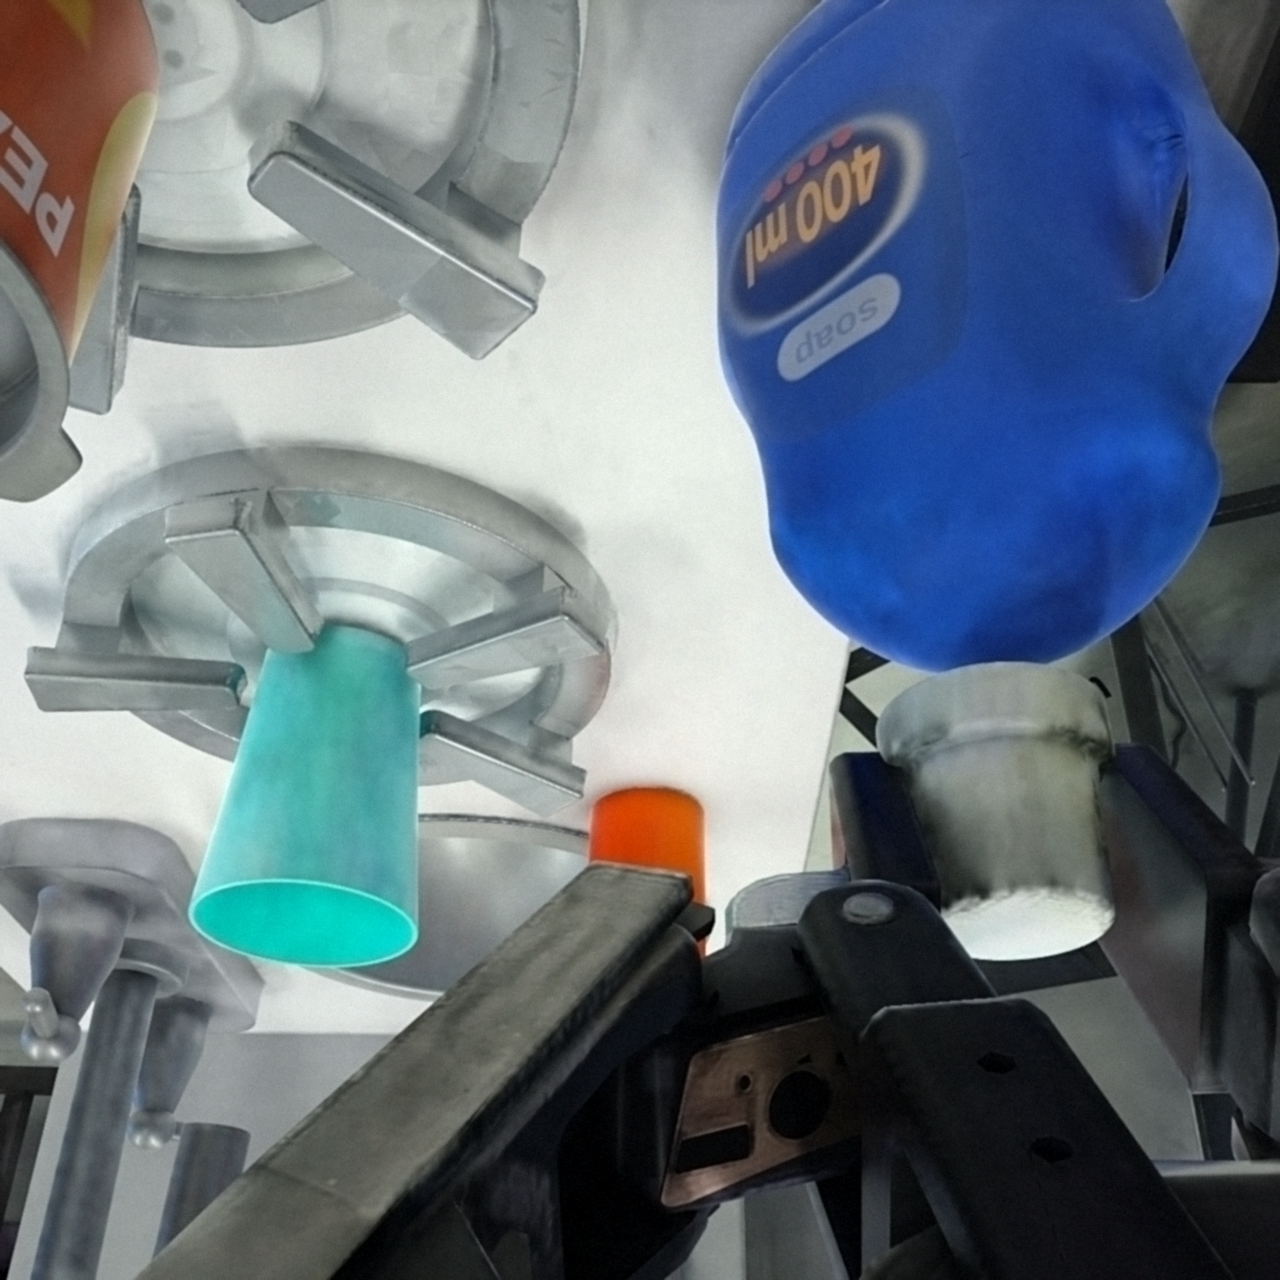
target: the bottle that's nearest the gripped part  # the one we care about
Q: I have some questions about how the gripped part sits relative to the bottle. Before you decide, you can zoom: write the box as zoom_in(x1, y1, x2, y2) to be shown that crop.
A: zoom_in(700, 400, 1280, 980)
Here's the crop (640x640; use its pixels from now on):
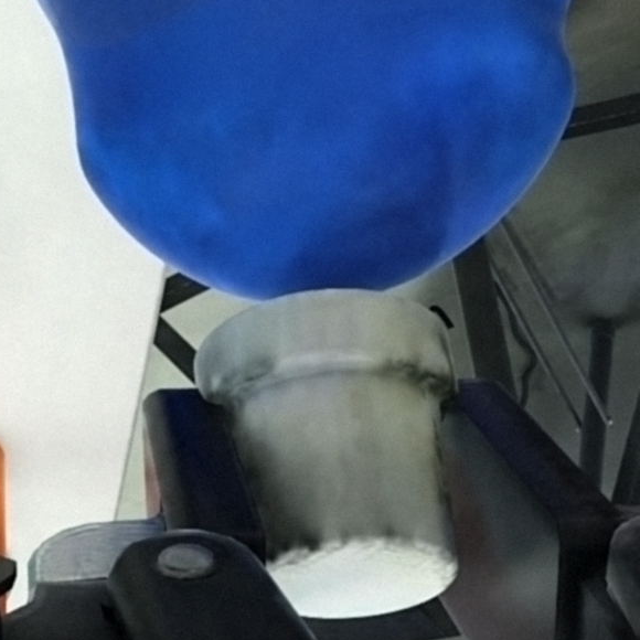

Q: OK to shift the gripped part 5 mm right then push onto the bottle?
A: Yes. It's already straight, so go ahead.

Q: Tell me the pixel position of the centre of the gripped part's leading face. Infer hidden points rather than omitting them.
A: (319, 353)

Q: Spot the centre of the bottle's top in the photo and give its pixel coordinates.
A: (357, 266)

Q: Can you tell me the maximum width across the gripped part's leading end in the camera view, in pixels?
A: 255 px

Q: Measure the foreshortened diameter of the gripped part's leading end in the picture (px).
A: 121 px

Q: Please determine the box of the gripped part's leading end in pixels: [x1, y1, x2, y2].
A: [193, 287, 447, 410]

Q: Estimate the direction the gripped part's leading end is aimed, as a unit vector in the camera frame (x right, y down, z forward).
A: [0.01, -0.84, 0.55]

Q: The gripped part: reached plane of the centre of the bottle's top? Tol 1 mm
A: No

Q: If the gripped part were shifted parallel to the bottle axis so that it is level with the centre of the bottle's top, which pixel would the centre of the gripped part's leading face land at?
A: (307, 272)

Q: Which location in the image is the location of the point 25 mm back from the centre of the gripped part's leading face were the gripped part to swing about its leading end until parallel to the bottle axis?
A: (351, 583)
